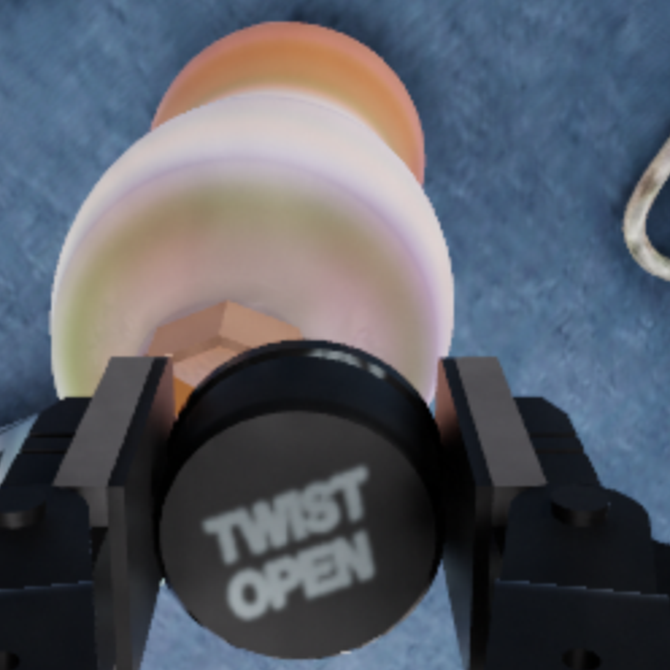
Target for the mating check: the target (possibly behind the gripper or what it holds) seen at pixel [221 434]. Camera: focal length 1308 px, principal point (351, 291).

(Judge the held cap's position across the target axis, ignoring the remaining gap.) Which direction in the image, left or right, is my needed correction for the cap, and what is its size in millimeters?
Left, 10.7 mm

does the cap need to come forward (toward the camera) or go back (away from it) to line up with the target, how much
back, 4.1 mm

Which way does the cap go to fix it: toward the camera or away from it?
Away from the camera, 4.1 mm.
